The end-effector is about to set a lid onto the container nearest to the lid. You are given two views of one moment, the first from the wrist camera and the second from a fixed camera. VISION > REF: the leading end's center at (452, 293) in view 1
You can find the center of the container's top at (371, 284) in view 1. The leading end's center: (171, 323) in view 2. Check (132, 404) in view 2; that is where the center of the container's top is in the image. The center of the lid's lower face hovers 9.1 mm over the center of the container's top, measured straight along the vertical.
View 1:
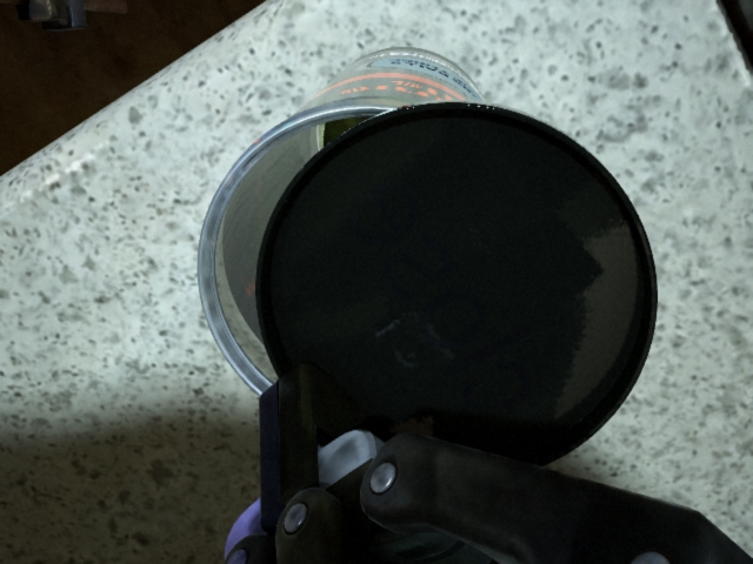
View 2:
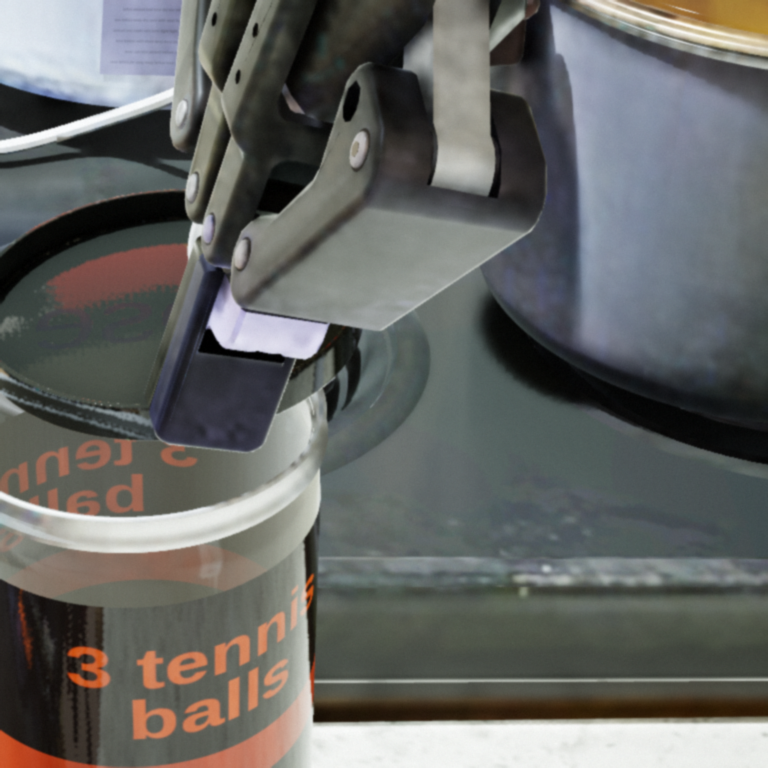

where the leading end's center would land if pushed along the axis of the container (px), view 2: (172, 361)
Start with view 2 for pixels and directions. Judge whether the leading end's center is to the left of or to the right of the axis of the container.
right
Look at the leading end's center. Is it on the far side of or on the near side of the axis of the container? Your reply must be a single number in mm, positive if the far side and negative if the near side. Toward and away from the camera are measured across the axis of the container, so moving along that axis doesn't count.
+14.9
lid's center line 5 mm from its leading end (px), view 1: (450, 301)
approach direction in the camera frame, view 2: [-0.05, 0.83, 0.55]
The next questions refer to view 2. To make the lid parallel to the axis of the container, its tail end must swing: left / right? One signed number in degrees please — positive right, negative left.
+4
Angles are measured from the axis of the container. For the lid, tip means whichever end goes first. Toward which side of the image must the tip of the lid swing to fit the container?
Left
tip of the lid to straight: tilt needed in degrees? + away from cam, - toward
-3°
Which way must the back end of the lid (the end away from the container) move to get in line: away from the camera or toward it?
Away from the camera
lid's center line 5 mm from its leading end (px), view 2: (169, 302)
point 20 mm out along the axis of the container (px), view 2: (130, 316)
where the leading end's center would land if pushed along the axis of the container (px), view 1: (451, 278)
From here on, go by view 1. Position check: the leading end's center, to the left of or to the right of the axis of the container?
right
